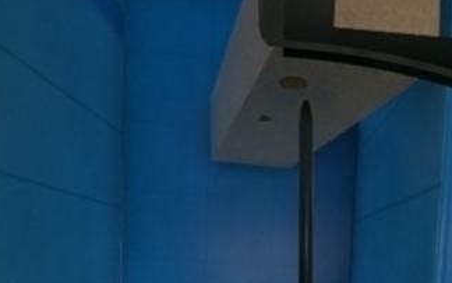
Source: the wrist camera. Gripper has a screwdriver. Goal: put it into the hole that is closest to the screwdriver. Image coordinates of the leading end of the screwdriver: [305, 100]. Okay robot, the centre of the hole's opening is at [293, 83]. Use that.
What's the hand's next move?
Shift the screwdriver 3.5 mm left and 1.5 mm toward the camera. Then slide it straight in.
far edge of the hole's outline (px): [293, 89]
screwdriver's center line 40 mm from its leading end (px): [305, 244]
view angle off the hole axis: 67°
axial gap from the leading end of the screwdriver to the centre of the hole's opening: 3.9 mm
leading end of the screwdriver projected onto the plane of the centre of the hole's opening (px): [306, 85]
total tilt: 1°
